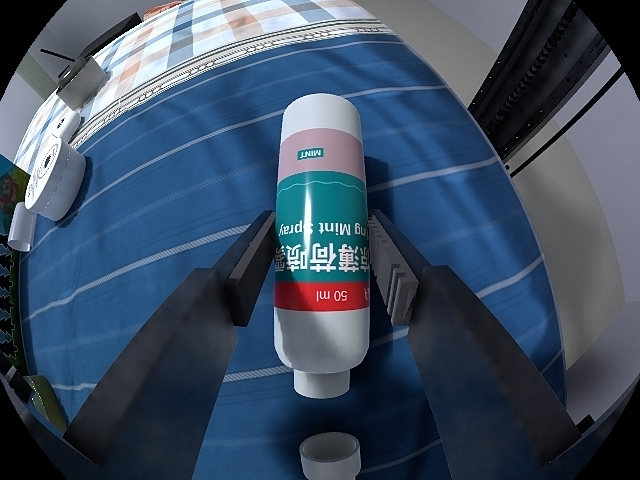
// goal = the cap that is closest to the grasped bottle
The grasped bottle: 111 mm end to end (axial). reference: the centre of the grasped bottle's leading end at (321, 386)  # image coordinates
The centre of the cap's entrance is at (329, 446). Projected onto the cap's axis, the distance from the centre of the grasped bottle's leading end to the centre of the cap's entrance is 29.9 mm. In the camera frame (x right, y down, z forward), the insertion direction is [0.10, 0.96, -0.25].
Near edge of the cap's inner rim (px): (331, 460)
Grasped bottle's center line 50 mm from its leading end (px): (321, 254)
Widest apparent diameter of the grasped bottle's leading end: 55 px
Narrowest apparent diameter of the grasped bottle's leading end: 22 px
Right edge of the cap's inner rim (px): (355, 442)
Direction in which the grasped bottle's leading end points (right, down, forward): [0.00, 0.99, -0.17]
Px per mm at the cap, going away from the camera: 1.2
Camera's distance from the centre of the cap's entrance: 11.1 cm
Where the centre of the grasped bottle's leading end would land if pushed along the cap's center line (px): (329, 448)
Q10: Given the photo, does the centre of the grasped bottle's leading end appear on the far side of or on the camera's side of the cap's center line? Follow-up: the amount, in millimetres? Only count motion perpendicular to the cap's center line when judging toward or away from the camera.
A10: Camera's side, 1.7 mm
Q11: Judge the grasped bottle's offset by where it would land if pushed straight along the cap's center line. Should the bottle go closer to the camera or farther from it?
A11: Farther
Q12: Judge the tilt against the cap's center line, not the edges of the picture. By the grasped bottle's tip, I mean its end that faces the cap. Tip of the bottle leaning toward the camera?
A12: No
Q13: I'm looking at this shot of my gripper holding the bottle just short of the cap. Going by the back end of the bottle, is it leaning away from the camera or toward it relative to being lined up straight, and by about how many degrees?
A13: Toward the camera, 5°
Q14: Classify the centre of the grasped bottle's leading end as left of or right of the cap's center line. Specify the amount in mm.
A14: Left, 0.2 mm
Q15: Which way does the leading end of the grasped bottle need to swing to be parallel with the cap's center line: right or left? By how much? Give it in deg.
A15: Right, 6°
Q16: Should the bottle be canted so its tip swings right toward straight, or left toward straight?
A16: Right
